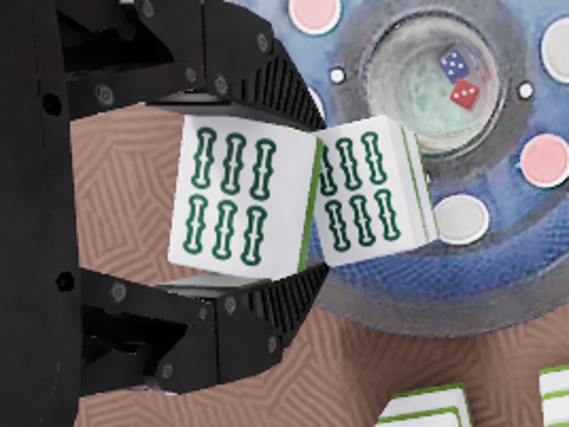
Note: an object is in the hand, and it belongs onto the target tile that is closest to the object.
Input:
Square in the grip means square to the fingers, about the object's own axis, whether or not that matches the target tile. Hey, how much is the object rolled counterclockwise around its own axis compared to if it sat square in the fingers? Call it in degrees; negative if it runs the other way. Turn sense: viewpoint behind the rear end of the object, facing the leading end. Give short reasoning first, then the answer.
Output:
Across its leading end, its midline runs from (259, 264) to (278, 129)
Square in the fingers, that would run from (270, 265) to (266, 128)
So it's rolled about 10° clockwise
Answer: -10
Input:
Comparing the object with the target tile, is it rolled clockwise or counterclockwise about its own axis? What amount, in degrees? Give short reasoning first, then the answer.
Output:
Across its leading end, its midline runs from (259, 264) to (278, 129)
Matched to the target tile, that would run from (285, 264) to (251, 129)
So it's rolled about 23° clockwise
Answer: 23 deg clockwise
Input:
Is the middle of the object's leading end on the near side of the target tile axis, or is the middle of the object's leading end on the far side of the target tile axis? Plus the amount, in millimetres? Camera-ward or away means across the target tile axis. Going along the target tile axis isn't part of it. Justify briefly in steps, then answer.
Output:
Leading end at (268, 197), target tile at (355, 192)
Gap along the axis ≈ 3.0 mm
Pushed straight on, it lands at (272, 197)
Its miss has a component of 82.9 px to the far side
Scale that way ≈ 2.64 px/mm
Offset = 82.9 / 2.64 = 31.4 mm
Answer: 31.4 mm to the far side
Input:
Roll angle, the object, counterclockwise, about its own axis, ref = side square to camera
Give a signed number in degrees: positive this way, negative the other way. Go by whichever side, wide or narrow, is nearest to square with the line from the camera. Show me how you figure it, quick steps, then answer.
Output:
Across its leading end, its midline runs from (259, 264) to (278, 129)
Square to the camera, that would run from (270, 265) to (266, 128)
So it's rolled about 10° clockwise
Answer: -10
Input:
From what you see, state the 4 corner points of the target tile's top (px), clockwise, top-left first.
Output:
(292, 135), (386, 112), (417, 249), (325, 268)
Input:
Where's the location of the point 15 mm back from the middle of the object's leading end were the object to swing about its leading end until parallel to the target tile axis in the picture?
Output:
(245, 197)
